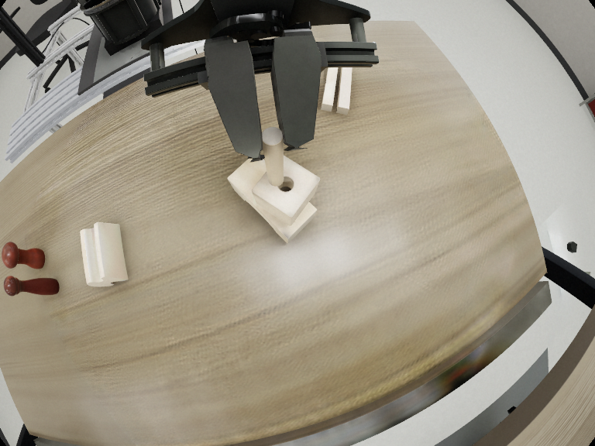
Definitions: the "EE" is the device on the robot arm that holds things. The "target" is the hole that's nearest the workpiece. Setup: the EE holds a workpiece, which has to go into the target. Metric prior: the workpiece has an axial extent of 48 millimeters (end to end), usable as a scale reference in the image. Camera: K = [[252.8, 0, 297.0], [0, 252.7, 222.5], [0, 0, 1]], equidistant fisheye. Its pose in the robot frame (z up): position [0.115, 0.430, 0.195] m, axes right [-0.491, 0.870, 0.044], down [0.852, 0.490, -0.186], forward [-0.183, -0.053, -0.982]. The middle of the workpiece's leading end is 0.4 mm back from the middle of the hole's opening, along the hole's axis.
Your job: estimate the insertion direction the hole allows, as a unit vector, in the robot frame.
[0.00, 0.00, -1.00]
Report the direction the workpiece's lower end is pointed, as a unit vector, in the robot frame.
[0.03, 0.02, -1.00]
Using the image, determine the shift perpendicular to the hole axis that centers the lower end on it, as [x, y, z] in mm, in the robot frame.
[-0.5, 6.3, 0.0]
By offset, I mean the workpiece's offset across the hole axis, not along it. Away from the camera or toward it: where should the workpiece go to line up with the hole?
Toward it
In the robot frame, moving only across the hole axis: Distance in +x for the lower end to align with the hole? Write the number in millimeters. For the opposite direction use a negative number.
-0.5
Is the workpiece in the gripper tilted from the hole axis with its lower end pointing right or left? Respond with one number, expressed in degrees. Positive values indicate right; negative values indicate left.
0
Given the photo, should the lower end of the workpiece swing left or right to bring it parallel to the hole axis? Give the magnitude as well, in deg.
0°
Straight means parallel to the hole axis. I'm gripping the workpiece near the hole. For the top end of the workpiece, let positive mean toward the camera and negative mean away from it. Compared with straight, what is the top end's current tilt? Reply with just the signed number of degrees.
-2
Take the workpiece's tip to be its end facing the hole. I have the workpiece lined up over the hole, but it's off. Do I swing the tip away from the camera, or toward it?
Away from the camera.
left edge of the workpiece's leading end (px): (268, 179)
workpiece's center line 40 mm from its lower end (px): (272, 144)
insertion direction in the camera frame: [-0.04, 0.19, 0.98]
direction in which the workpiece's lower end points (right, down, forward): [-0.04, 0.22, 0.97]
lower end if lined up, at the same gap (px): (285, 183)
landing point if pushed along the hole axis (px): (275, 179)
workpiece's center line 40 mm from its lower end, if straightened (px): (272, 147)
